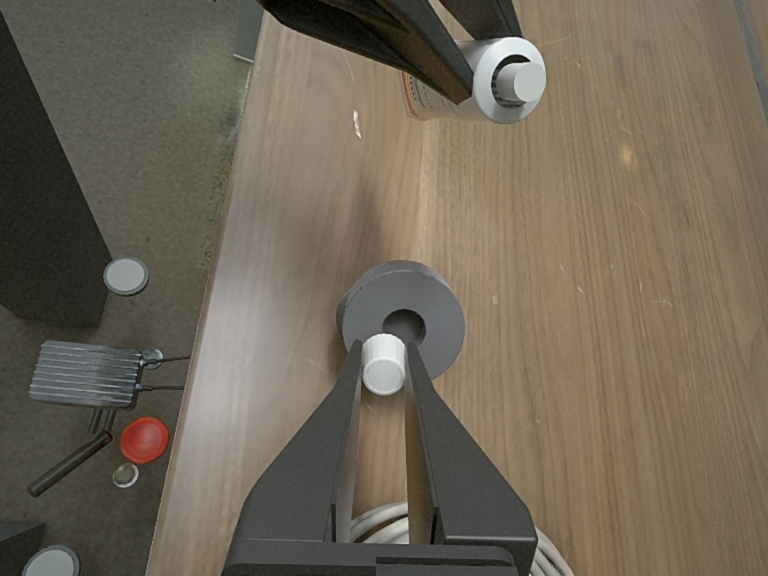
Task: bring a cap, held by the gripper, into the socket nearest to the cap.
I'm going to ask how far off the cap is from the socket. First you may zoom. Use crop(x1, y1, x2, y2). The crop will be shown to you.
crop(320, 250, 480, 410)
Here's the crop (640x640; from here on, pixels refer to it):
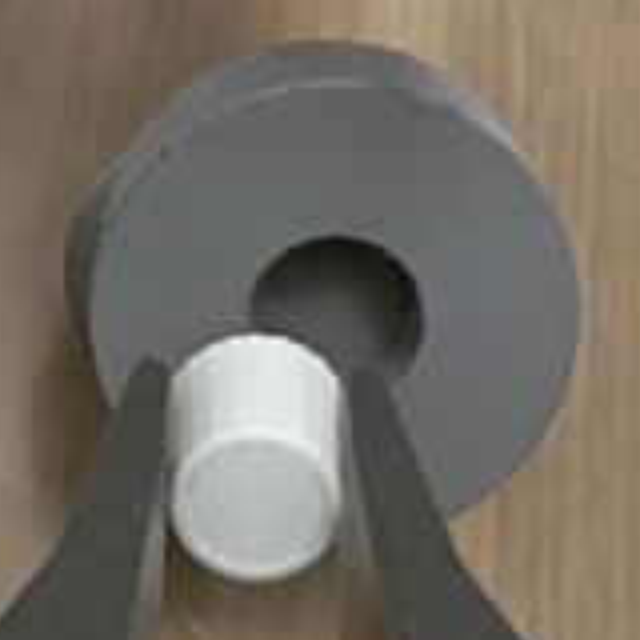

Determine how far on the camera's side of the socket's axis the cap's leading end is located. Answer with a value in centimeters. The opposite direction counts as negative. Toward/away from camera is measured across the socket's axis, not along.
+0.34

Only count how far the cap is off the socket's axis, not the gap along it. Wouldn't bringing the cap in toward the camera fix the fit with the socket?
No

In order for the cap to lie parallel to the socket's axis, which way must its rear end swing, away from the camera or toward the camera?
Toward
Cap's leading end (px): x=255, y=418
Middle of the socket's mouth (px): x=334, y=322
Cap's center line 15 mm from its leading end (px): x=256, y=496
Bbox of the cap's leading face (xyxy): [162, 332, 349, 501]
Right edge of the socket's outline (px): x=424, y=312
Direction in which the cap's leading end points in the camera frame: [0.00, -0.31, 0.95]
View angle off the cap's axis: 26°
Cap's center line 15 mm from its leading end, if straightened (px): x=258, y=482
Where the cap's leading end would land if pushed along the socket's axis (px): x=250, y=302
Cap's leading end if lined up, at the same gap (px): x=356, y=442
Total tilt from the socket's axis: 5°
